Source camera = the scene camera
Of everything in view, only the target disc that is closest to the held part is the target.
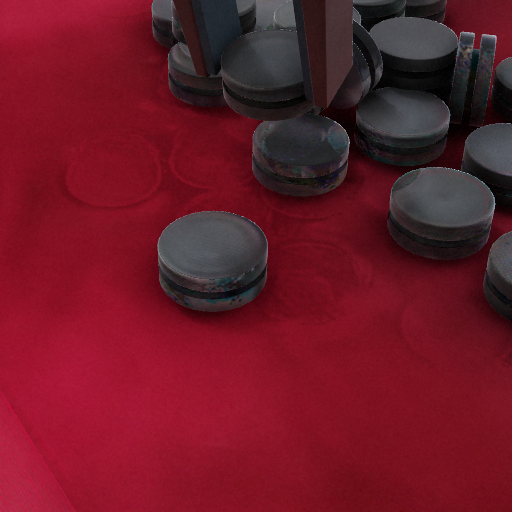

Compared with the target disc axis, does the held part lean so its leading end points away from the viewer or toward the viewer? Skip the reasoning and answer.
away

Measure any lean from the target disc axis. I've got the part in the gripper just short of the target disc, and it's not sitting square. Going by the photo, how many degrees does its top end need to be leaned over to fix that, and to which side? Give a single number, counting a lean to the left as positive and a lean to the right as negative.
-3°

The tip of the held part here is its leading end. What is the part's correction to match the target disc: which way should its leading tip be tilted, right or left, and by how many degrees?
Left, 3 degrees

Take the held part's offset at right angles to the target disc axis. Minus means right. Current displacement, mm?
9.8 mm

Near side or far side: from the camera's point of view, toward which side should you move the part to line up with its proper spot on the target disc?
Far side

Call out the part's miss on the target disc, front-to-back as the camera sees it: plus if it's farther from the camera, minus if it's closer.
-3.7 mm

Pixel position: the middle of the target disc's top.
(301, 137)

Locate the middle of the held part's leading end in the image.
(273, 90)

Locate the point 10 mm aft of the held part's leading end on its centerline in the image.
(272, 65)

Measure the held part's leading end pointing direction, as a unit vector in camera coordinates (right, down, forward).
[0.05, 0.71, 0.71]

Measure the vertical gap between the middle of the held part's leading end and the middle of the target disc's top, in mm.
20.4 mm

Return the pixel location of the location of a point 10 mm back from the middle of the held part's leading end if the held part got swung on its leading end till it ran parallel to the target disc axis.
(274, 63)

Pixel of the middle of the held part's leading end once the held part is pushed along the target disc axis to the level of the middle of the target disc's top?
(272, 142)
